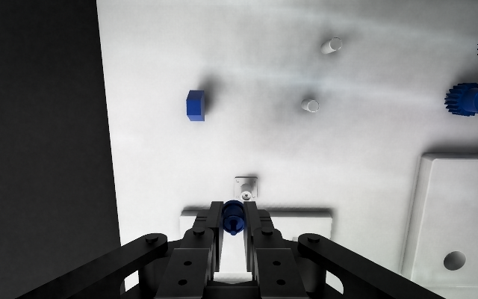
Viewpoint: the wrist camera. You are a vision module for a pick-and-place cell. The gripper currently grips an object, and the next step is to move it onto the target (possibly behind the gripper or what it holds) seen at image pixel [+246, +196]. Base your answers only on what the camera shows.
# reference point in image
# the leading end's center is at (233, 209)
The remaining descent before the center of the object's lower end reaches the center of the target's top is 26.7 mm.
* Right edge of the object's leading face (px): (245, 209)

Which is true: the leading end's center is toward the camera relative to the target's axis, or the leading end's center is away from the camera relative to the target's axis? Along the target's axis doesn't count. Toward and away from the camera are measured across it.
Toward
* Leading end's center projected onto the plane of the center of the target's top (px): (234, 192)

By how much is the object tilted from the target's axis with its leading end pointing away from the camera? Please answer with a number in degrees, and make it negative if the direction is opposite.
-9

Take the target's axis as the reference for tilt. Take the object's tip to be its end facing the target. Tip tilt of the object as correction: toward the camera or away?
As correction, the tip should be tilted 9° away from the camera.
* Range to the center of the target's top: 19.3 cm
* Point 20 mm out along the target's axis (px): (247, 209)
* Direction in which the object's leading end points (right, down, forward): [-0.02, -0.39, 0.92]
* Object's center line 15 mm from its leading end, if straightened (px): (233, 221)
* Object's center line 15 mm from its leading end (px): (233, 225)
